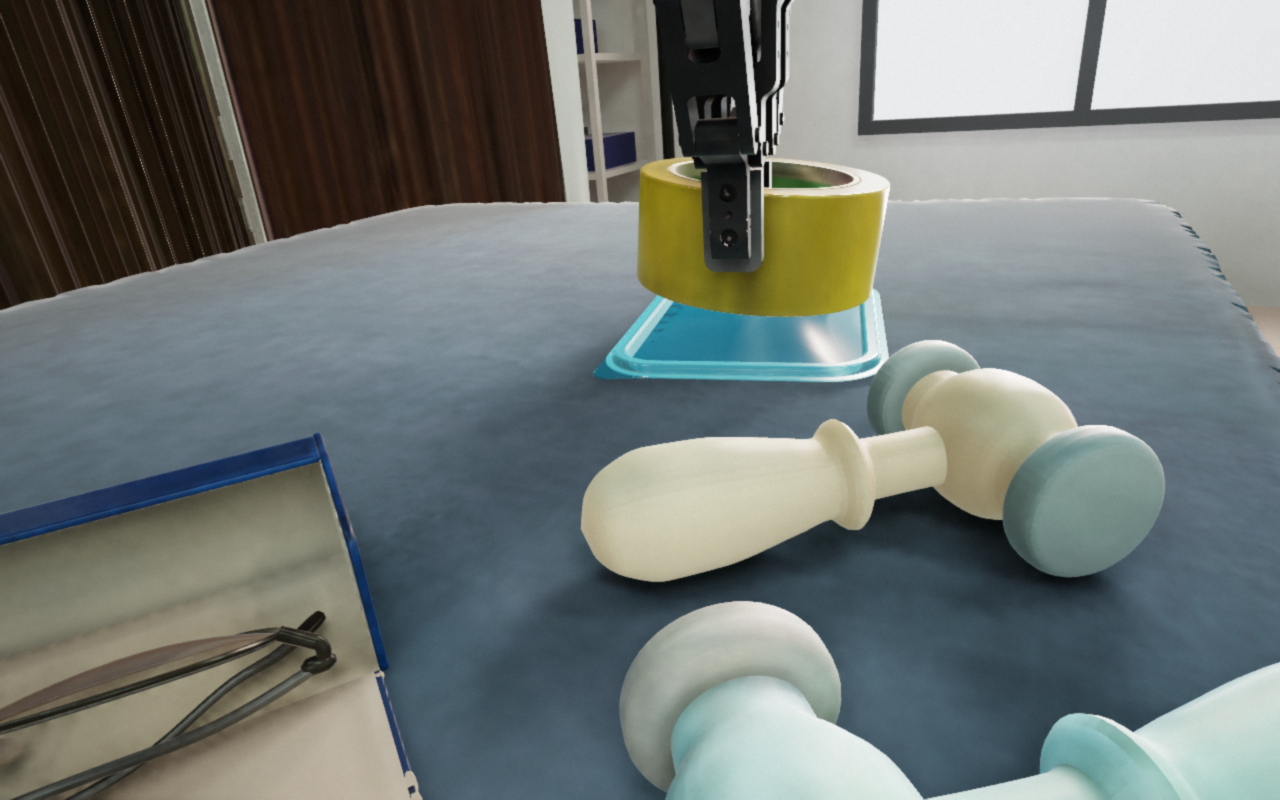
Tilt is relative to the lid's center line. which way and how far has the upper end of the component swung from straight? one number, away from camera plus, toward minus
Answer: -2°
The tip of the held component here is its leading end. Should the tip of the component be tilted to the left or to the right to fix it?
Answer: The tip should be tilted to the right.
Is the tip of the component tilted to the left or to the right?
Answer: The tip is tilted to the left.
